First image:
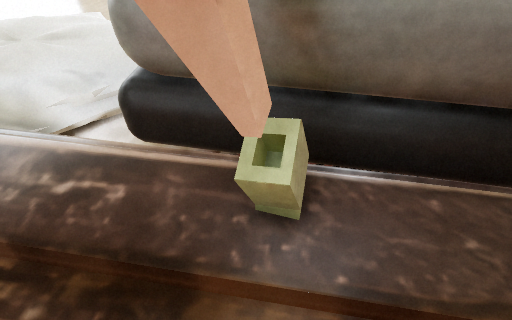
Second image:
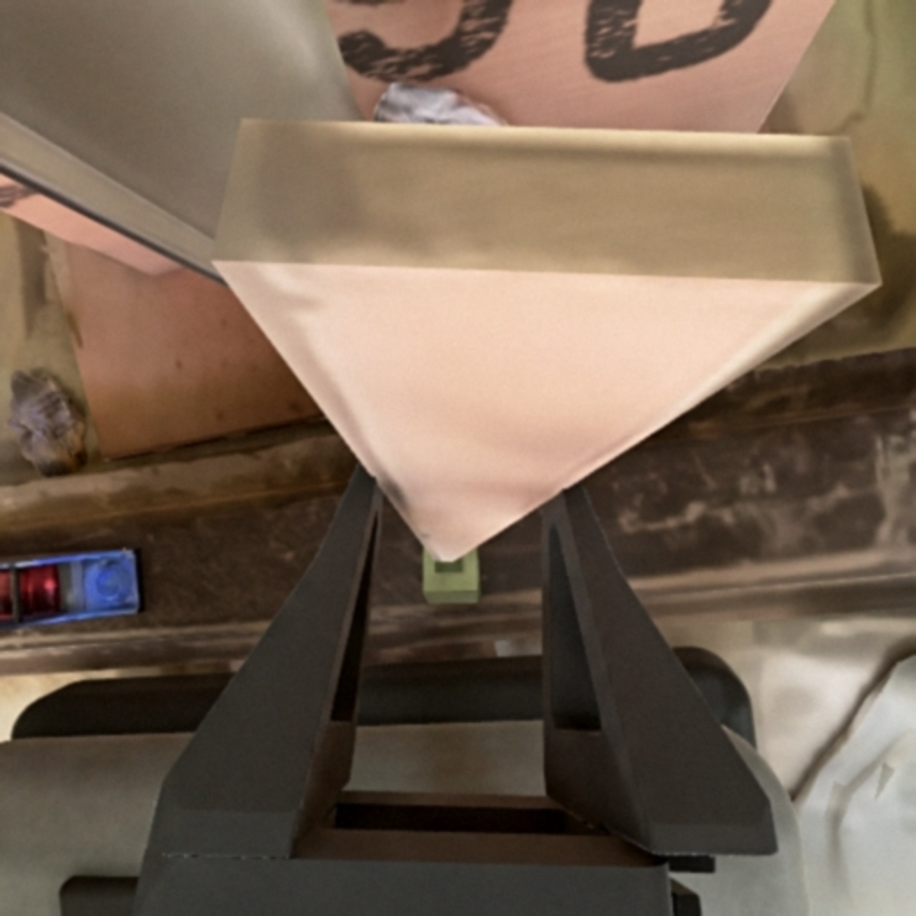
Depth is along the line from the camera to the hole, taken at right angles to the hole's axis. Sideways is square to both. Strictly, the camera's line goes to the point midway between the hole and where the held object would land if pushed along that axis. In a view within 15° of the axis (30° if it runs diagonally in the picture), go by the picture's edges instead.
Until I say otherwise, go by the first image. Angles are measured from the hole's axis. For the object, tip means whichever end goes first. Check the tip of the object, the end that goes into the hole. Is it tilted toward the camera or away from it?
Toward the camera
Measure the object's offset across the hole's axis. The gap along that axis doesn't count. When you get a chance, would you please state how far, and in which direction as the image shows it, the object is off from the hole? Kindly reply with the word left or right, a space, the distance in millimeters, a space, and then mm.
right 1 mm
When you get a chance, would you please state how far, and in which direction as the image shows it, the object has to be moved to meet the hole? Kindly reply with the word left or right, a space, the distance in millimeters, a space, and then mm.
left 1 mm
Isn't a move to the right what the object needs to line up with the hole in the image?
No
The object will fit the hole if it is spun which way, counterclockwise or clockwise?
counterclockwise
